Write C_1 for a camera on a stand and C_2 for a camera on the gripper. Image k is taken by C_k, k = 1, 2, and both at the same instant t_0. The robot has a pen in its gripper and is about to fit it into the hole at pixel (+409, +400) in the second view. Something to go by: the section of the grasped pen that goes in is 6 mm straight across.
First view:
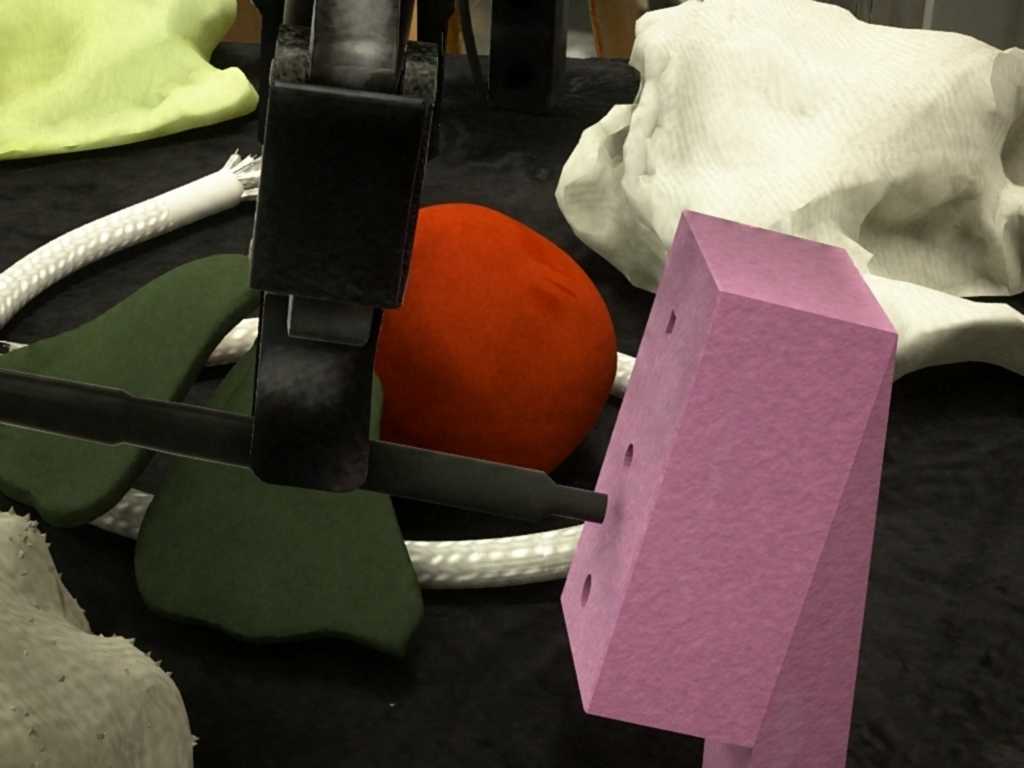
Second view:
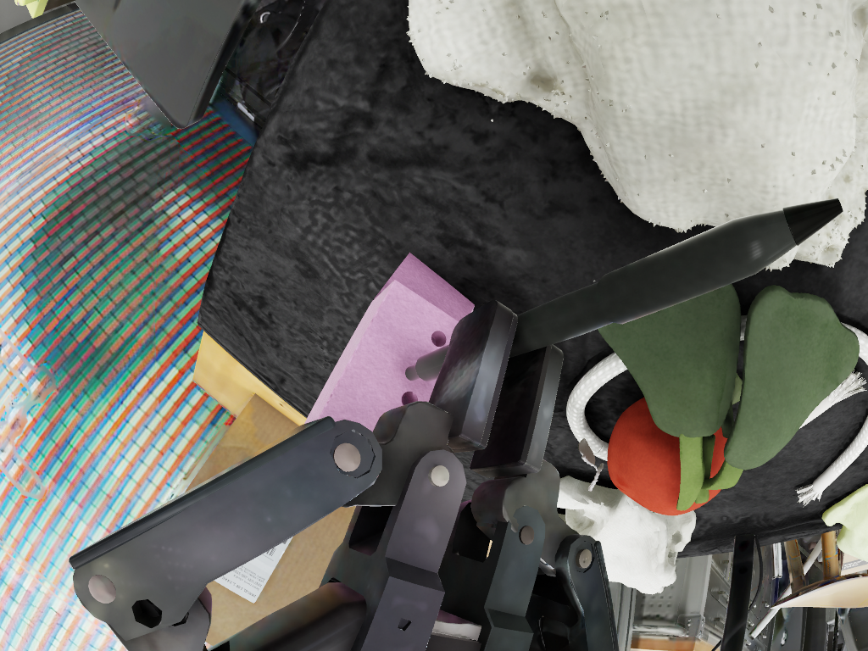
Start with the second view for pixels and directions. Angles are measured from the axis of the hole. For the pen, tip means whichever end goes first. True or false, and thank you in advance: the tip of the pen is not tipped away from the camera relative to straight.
True
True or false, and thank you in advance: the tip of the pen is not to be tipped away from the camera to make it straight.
False
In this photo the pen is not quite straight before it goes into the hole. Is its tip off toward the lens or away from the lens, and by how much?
Toward the lens, 4°
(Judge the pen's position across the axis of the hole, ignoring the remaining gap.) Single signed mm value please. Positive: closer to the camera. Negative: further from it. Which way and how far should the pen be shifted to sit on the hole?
2.7
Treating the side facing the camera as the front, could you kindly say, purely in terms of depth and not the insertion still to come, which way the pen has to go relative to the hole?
Toward the front
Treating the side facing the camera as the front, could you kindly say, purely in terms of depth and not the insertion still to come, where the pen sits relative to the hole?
Behind it
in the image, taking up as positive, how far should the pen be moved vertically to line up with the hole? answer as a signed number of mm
-10.0 mm
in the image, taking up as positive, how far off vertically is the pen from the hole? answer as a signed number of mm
+10.0 mm
